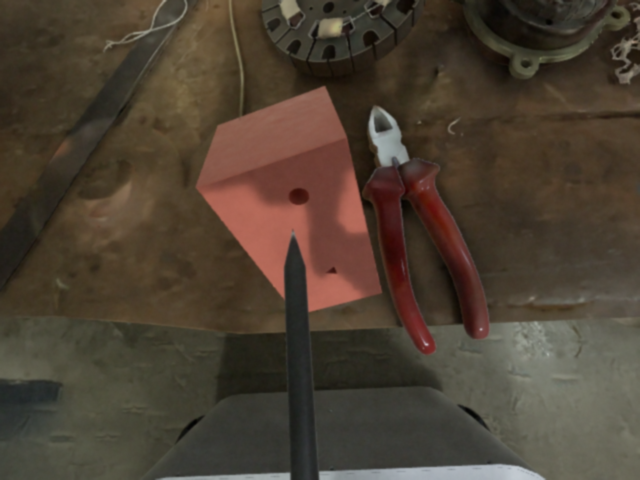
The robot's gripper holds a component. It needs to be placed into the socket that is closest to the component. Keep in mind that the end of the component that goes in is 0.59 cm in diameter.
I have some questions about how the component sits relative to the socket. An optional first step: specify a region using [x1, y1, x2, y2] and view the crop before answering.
[160, 140, 360, 340]
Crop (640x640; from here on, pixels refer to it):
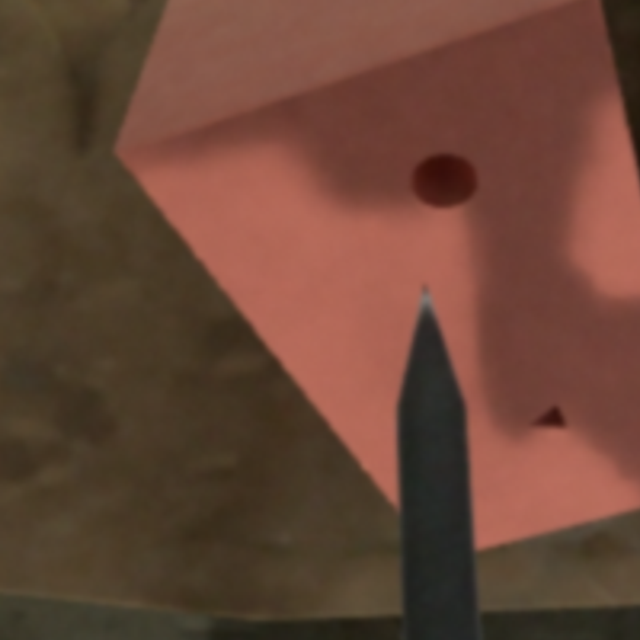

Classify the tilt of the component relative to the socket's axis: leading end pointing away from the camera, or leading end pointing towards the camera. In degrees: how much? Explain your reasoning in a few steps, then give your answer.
If it were straight, the component would be seen about 43° from end-on
It's seen about 65° from end-on
Its rear end leans 65 - 43 = 22° away from the camera, so its leading end points towards the camera
Answer: Towards, 22 deg

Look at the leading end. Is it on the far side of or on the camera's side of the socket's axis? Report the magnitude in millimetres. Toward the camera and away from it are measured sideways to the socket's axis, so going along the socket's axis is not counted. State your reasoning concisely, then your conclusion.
Leading end at (424,280), socket at (444,181)
Gap along the axis ≈ 15.5 mm
Pushed straight in, it lands at (417,178)
Its miss has a component of 5.8 px towards the camera
Scale that way ≈ 7.94 px/mm
Offset = 5.8 / 7.94 = 0.7 mm
Answer: Camera's side, 0.7 mm

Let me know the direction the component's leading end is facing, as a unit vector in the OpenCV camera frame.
[-0.09, -0.92, 0.38]

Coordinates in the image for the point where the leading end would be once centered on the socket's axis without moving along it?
(455,284)
